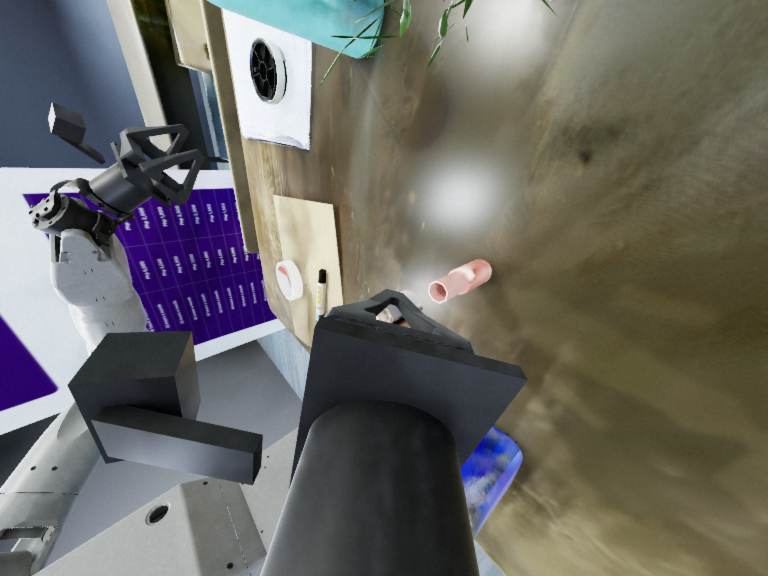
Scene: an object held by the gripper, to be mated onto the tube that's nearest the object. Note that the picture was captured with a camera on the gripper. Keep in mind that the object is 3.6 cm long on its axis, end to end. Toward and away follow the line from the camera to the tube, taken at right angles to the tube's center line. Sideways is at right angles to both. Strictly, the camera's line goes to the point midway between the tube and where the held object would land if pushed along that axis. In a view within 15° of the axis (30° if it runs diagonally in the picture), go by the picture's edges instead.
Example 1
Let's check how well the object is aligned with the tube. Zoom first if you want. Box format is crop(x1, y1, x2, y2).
crop(380, 250, 500, 370)
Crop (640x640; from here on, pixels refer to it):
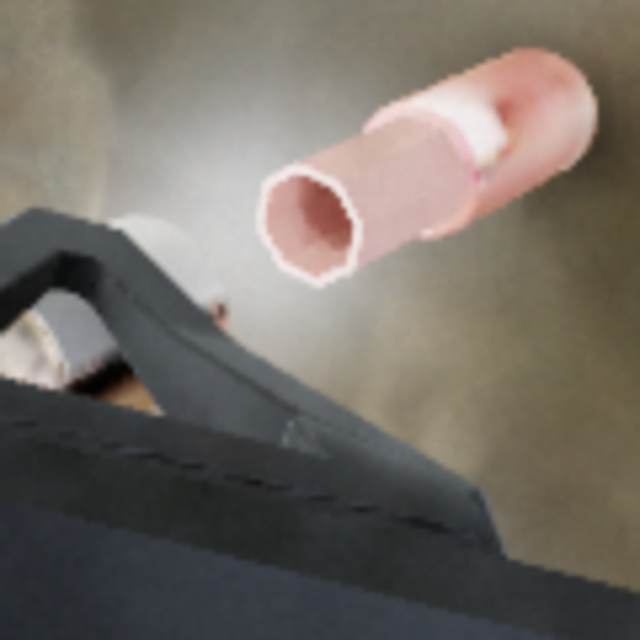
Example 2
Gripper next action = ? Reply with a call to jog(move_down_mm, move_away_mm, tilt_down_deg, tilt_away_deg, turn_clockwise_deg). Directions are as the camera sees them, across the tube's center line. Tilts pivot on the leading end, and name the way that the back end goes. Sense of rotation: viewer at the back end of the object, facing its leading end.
jog(0.1, -1.9, 1, 7, 0)
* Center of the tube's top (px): (307, 225)
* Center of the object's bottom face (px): (154, 301)
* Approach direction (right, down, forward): [0.72, -0.28, 0.63]
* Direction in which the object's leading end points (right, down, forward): [0.65, -0.22, 0.73]
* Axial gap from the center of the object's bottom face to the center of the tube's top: 35.8 mm
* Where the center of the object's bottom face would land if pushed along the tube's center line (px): (299, 228)
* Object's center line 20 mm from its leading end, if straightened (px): (57, 349)
